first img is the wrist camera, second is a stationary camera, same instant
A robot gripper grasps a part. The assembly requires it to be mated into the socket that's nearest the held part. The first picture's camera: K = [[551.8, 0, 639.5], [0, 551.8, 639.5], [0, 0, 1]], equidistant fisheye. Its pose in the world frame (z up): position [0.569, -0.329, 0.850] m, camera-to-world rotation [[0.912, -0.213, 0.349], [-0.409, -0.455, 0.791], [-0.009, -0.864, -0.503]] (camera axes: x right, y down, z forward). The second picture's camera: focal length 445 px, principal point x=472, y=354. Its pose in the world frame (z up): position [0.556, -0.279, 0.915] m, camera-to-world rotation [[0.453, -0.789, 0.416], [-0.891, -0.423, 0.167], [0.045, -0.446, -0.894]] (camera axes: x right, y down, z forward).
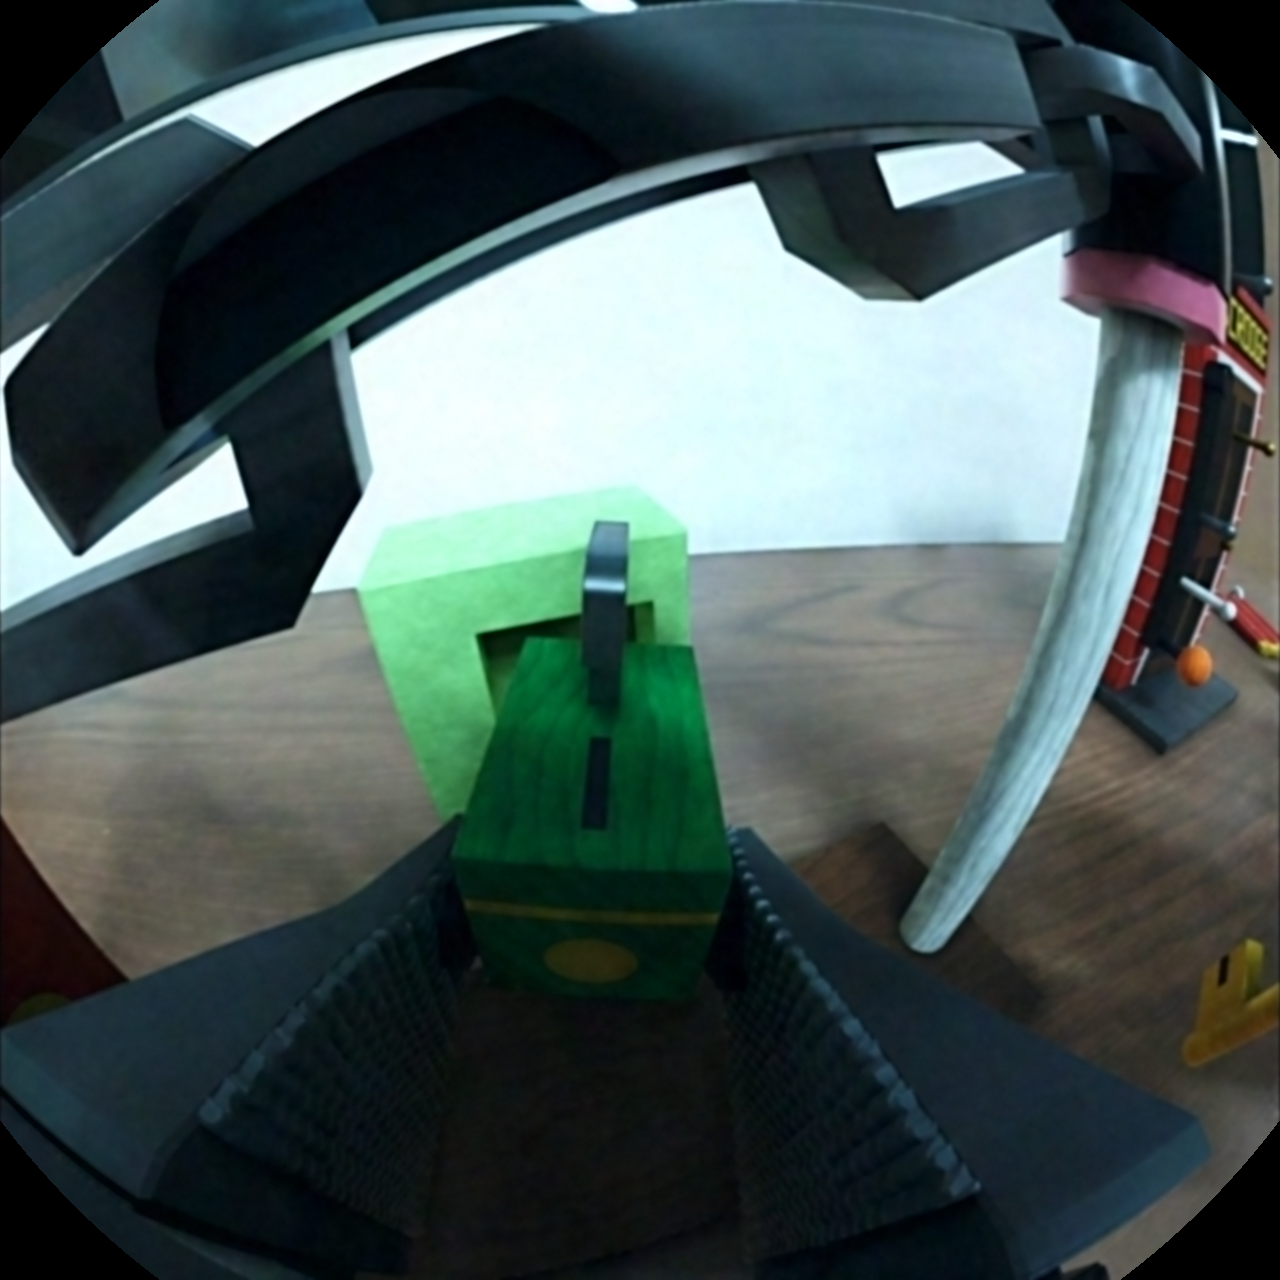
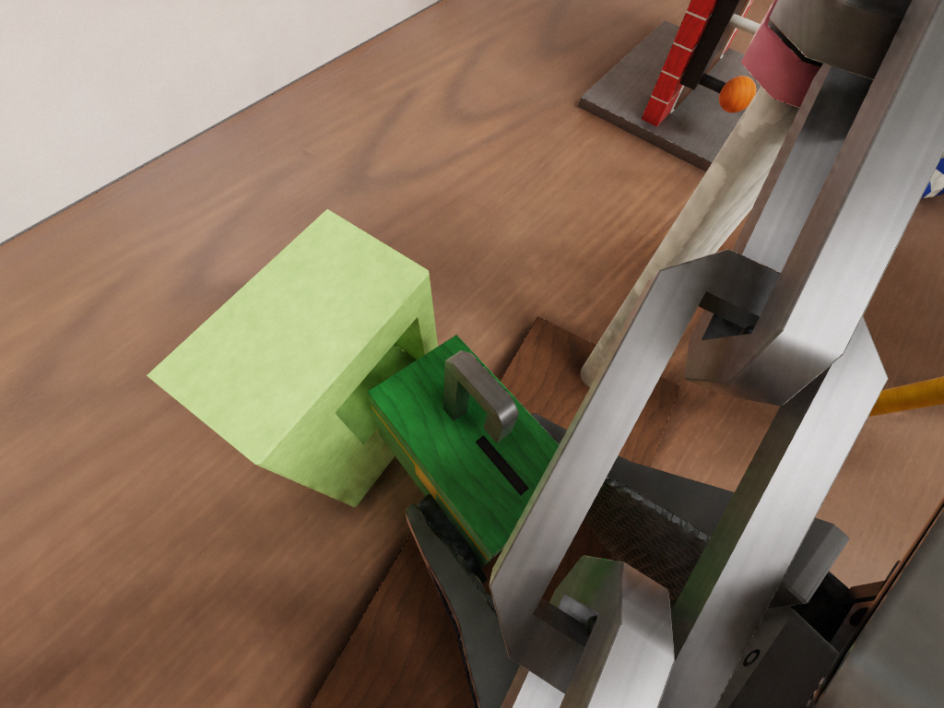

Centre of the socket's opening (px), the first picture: x=576, y=694
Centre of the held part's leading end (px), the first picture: x=606, y=713
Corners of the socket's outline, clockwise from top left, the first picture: x=474, y=633, x=653, y=599, x=660, y=742, x=511, y=776
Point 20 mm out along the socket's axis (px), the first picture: x=597, y=755
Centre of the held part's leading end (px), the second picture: x=415, y=387
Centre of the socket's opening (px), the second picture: x=388, y=385
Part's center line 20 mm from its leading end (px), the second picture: x=453, y=433
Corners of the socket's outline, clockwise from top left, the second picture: x=417, y=316, x=427, y=366, x=363, y=445, x=334, y=413
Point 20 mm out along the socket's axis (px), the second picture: x=438, y=420
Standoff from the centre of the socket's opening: 7.2 mm
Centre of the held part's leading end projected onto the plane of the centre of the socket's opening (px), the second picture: x=398, y=375
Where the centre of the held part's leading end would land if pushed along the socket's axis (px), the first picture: x=599, y=694

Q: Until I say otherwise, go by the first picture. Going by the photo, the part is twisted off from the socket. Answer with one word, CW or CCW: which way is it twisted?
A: CW

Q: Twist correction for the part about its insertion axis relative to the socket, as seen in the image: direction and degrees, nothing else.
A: counterclockwise 7°

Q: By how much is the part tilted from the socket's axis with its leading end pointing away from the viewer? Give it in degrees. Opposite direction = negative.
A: 6

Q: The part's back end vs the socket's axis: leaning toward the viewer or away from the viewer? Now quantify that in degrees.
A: 6° toward

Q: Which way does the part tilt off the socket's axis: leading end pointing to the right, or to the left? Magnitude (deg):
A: 15° right

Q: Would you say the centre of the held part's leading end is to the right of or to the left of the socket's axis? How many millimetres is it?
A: 4.6 mm right

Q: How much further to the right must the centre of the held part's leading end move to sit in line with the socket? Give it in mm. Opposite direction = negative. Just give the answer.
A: -4.6

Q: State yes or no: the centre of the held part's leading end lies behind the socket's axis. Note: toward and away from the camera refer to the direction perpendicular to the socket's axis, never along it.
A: Yes
